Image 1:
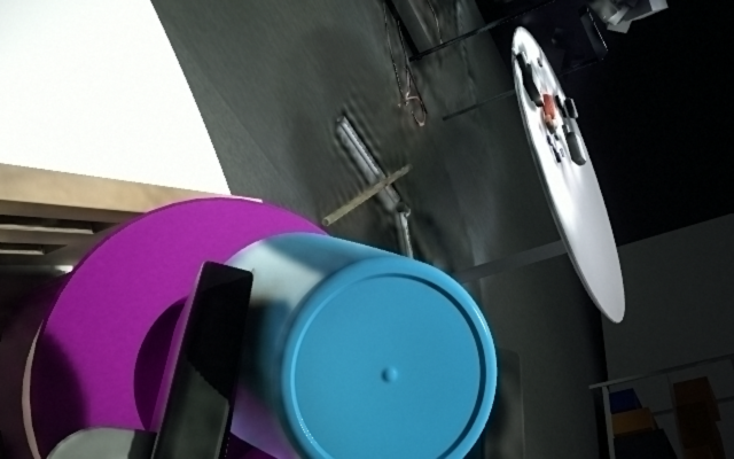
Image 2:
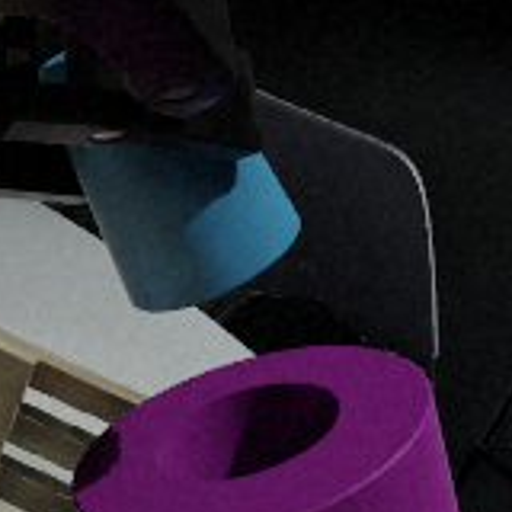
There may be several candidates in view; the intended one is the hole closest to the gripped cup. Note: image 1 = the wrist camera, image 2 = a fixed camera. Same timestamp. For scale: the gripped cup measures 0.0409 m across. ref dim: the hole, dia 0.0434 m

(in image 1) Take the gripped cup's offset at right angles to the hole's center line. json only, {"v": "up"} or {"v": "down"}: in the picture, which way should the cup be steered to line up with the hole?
{"v": "down"}
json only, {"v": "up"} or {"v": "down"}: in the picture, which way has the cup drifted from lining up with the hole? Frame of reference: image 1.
{"v": "up"}
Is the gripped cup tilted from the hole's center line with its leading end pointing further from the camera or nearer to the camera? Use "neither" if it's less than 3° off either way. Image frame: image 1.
further
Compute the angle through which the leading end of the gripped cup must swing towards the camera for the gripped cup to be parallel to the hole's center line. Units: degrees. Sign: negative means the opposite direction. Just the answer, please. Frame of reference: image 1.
8
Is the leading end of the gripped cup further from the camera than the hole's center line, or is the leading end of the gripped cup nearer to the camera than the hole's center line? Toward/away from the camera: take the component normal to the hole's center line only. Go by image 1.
further
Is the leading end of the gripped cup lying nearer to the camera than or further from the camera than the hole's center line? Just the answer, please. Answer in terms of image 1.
further
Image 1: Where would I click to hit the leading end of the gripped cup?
[300, 341]
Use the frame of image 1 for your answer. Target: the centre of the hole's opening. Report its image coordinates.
[232, 379]
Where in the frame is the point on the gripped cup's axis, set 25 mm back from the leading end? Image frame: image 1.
[333, 354]
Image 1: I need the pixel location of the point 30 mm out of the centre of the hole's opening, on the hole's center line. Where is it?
[271, 373]
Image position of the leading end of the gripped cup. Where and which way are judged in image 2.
[214, 258]
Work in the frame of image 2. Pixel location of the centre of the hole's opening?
[246, 428]
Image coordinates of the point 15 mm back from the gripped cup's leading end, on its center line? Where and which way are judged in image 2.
[184, 199]
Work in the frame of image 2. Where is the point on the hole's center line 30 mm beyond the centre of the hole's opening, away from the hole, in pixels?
[207, 308]
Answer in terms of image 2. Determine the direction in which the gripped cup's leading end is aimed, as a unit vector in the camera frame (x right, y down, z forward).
[0.41, 0.85, 0.34]
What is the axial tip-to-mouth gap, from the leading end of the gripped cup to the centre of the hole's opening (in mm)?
39.1
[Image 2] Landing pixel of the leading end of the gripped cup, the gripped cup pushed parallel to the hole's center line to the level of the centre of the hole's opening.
[263, 414]
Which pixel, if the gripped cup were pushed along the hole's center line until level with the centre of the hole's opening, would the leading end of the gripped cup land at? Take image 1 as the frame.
[244, 355]
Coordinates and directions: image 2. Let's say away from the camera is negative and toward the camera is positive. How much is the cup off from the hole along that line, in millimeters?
-4.0 mm
